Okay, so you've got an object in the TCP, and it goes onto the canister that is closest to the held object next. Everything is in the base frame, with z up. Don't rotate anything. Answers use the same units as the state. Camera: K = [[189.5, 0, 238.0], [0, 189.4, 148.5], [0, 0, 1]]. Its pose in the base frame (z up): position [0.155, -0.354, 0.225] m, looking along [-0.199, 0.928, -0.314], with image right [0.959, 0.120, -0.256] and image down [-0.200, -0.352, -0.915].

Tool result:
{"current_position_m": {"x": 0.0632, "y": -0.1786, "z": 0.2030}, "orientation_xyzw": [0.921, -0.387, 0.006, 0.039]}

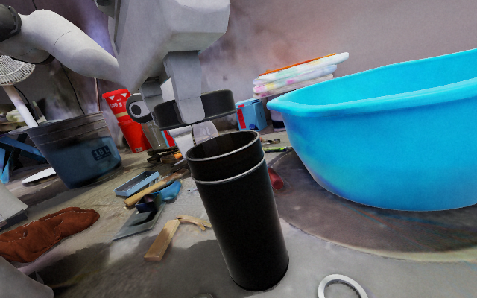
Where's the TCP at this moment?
{"x": 0.0632, "y": -0.1786, "z": 0.2030}
